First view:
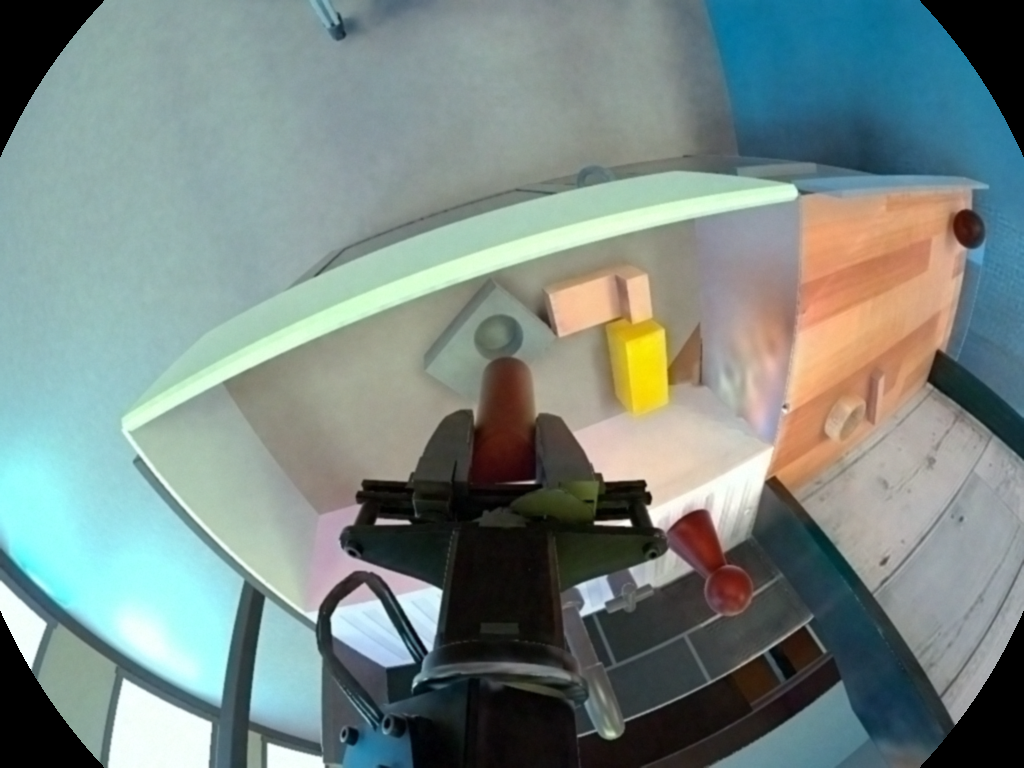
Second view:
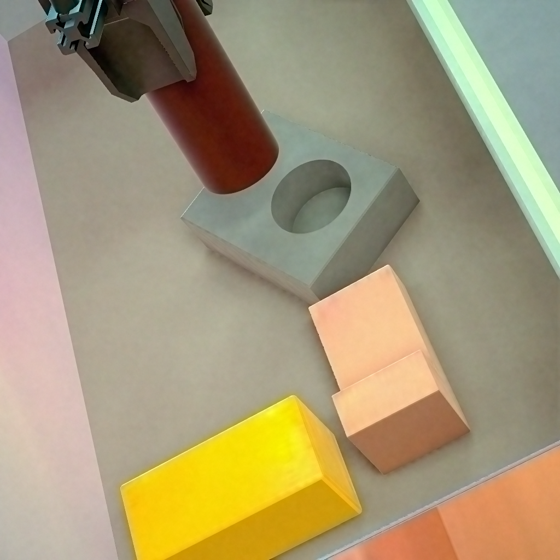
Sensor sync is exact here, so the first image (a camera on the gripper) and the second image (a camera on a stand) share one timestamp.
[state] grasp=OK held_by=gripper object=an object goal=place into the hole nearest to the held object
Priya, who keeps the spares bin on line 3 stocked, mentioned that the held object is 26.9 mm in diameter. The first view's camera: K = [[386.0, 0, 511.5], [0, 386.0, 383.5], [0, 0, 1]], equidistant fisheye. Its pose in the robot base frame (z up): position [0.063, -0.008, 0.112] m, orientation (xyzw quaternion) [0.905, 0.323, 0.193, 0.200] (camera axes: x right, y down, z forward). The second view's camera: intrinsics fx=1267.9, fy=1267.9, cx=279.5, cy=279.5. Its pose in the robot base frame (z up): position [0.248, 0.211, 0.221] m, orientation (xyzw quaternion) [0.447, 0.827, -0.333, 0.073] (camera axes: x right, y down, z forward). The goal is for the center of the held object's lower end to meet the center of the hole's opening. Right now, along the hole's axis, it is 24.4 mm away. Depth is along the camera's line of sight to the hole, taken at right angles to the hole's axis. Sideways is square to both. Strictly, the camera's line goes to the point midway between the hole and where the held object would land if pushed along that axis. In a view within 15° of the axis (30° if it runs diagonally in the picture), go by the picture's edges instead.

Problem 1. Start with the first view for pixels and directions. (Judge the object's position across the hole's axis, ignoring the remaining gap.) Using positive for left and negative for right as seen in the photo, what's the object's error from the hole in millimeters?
+5.3 mm
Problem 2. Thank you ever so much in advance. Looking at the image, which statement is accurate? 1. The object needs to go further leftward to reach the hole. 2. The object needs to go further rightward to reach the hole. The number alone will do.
2
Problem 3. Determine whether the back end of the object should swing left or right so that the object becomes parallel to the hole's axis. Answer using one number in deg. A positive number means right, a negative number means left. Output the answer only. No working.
11.9
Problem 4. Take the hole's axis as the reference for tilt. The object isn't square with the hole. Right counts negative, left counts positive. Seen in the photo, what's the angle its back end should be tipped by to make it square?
-11.9°
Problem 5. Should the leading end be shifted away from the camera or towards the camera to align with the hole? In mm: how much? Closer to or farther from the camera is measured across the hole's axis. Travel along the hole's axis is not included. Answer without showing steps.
12.0 mm towards
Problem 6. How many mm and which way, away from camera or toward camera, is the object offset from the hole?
12.0 mm away from the camera.
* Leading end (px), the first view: [507, 379]
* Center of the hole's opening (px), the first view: [498, 338]
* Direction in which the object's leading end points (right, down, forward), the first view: [0.00, -0.50, 0.87]
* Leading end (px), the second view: [240, 164]
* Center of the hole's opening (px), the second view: [310, 196]
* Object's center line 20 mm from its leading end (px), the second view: [212, 117]
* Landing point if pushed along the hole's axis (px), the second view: [273, 206]
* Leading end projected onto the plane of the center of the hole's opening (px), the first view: [498, 359]
